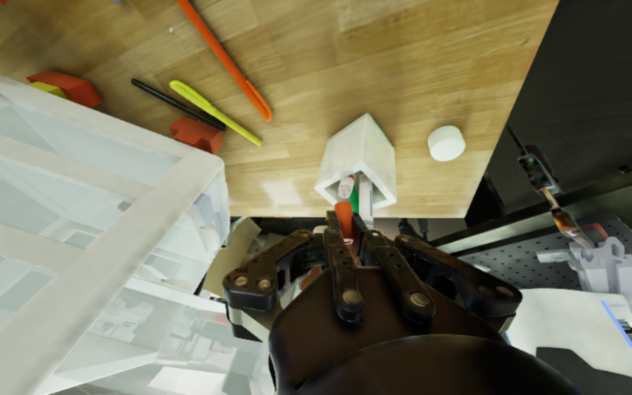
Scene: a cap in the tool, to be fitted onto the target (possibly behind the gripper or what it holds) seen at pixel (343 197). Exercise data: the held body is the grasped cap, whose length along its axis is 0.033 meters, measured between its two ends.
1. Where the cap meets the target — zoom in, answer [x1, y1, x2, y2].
[300, 160, 400, 260]
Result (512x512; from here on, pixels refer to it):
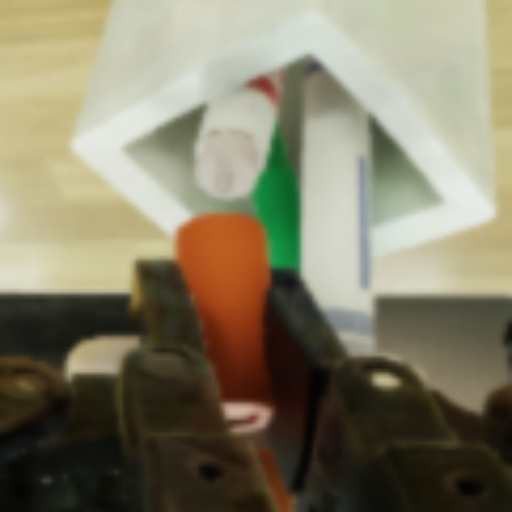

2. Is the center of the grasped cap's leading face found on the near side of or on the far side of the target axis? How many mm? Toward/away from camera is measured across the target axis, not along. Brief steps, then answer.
Leading end at (220, 234), target at (221, 195)
Gap along the axis ≈ 16.8 mm
Pushed straight on, it lands at (231, 164)
Its miss has a component of 32.2 px to the near side
Scale that way ≈ 3.46 px/mm
Offset = 32.2 / 3.46 = 9.3 mm
Final answer: 9.3 mm to the near side

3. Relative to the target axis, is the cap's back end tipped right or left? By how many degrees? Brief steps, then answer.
Leading end at (220, 234)
30 mm back along its center line: (230, 400)
If it were straight, that would be at (195, 385)
The difference has a component of 38.2 px right
At about 6.51 px/mm, that's 38.2 / 6.51 = 5.9 mm
Its back end leans asin(5.9 / 30) = 11° that way, so its leading end points left
Final answer: 11° right

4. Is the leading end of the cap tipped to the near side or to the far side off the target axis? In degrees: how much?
8° to the near side

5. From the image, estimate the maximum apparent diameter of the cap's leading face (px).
93

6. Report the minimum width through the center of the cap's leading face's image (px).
44

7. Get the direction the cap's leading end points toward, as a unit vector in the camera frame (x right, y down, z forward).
[0.02, -0.85, 0.52]

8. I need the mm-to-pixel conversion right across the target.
5.3

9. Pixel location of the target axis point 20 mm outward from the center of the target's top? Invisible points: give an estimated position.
(207, 278)

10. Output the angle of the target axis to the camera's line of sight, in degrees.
50
